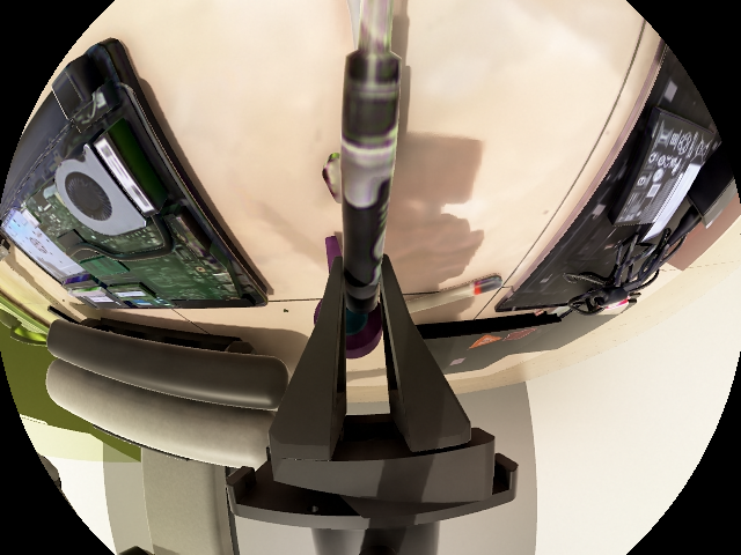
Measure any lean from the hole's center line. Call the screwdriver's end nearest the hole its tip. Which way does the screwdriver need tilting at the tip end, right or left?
Right
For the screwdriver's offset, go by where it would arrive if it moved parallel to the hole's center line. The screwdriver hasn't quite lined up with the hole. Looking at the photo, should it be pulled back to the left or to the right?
It should be pulled back to the left.
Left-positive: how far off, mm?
-9.0 mm
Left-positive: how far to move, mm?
9.0 mm
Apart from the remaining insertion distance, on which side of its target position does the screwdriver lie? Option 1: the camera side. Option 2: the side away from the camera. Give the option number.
2
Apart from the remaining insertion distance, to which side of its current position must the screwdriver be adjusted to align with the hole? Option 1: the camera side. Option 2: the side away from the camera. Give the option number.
1
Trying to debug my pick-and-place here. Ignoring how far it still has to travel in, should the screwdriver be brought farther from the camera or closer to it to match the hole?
Closer
